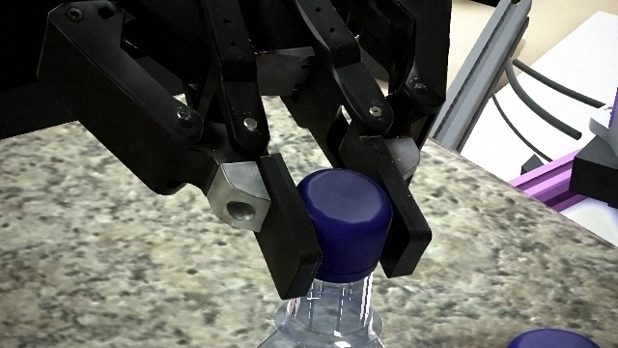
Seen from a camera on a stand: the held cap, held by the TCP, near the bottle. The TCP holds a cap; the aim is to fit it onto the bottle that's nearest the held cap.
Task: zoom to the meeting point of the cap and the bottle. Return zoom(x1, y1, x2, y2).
zoom(220, 130, 410, 320)
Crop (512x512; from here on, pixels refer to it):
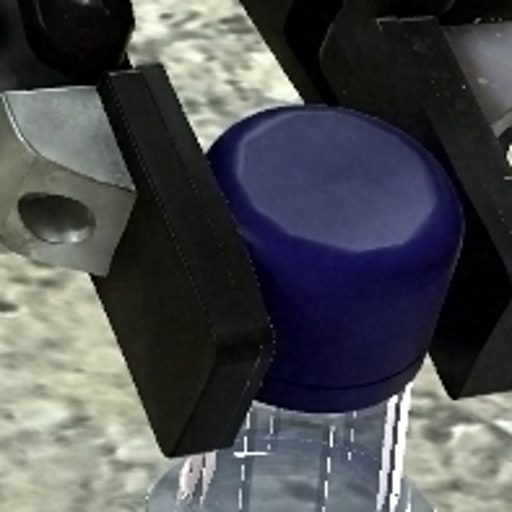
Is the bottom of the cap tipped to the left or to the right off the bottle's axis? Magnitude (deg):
left, 8°
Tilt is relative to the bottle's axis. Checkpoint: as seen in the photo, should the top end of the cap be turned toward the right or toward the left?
left
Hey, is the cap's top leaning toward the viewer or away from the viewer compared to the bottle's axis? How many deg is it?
toward, 14°
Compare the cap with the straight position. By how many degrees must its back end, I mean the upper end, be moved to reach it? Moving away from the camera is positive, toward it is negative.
+14°
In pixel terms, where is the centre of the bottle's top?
(307, 369)
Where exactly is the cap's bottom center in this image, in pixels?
(296, 319)
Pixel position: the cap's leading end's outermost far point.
(310, 232)
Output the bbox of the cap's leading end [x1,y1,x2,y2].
[165, 226, 426, 416]
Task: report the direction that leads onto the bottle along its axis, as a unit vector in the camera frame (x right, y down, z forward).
[-0.09, 0.89, 0.45]
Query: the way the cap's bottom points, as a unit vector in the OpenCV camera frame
[-0.21, 0.74, 0.64]
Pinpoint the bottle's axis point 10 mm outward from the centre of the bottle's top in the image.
(316, 289)
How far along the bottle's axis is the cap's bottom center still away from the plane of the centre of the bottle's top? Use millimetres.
6.2 mm
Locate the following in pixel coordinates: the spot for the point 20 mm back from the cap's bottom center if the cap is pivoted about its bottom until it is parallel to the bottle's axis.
(313, 156)
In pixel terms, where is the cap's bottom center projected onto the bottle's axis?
(313, 319)
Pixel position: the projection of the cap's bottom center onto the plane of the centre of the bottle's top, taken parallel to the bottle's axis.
(291, 369)
